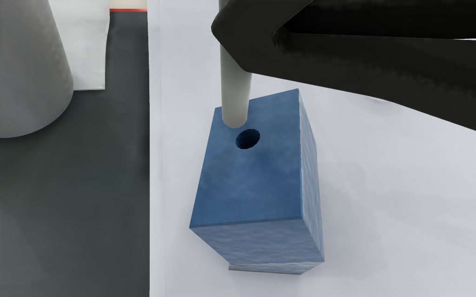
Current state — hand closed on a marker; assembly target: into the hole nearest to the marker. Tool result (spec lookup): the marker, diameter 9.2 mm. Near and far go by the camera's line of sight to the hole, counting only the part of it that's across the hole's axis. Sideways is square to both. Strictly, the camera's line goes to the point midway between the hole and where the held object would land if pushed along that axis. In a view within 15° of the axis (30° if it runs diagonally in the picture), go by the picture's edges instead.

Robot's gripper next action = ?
Tilt the marker's tail end 15.9° left and 24.3° away from the camera, pivoting on its leading end. Move the marker 2.6 mm toward the camera. Then push it straight in.
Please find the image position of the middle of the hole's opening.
[247, 138]
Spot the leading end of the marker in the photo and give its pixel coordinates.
[234, 118]
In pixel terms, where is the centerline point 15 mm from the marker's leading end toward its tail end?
[235, 94]
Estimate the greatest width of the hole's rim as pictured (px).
26 px
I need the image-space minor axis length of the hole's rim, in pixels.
18 px
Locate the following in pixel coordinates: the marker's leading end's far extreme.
[230, 108]
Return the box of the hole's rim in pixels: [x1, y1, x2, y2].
[235, 128, 259, 149]
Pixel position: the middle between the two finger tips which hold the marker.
[235, 33]
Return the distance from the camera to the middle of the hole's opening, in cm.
11.6 cm
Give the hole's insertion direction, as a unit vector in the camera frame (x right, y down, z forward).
[0.38, 0.61, 0.70]
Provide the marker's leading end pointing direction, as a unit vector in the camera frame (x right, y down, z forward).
[-0.03, 0.42, 0.91]
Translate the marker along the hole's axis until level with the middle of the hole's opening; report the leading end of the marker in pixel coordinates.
[244, 135]
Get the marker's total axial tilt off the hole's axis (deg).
28.7°
